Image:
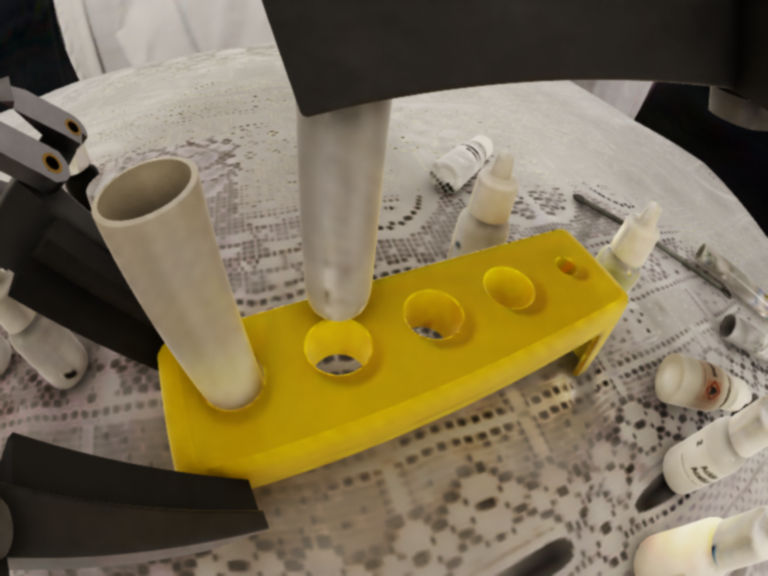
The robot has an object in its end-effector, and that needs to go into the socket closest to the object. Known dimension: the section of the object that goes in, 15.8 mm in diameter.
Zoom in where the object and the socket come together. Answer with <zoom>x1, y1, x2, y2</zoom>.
<zoom>110, 0, 570, 460</zoom>
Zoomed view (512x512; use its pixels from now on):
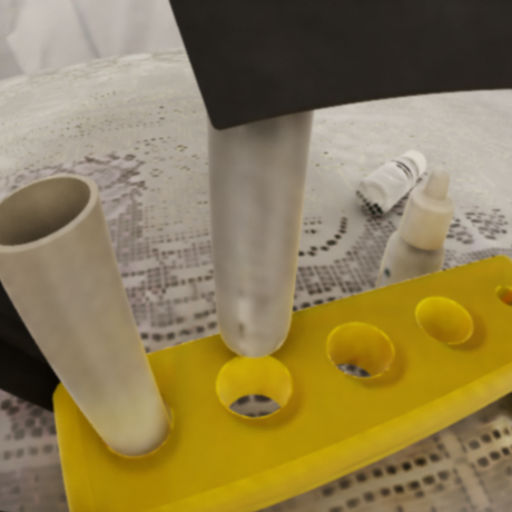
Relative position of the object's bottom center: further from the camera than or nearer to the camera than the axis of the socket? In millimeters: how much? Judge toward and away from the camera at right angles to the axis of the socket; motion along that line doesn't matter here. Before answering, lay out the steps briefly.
Bottom at x=253, y=339, socket at x=254, y=384
Gap along the axis ≈ 4.2 mm
Pushed straight in, it lands at x=253, y=351
Its miss has a component of 33.2 px further from the camera
Scale that way ≈ 3.64 px/mm
Offset = 33.2 / 3.64 = 9.1 mm
So: further, 9.1 mm
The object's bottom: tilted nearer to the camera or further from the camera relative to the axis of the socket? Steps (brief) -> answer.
If it were straight, the object would be seen about 38° from end-on
It's seen about 44° from end-on
Its top leans 44 - 38 = 6° further from the camera, so its bottom points nearer to the camera
So: nearer
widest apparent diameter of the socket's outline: 72 px
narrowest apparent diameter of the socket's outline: 61 px
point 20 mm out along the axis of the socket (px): x=253, y=325
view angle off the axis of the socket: 32°
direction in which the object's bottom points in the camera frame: [-0.09, 0.72, 0.68]
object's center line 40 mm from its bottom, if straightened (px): x=255, y=181
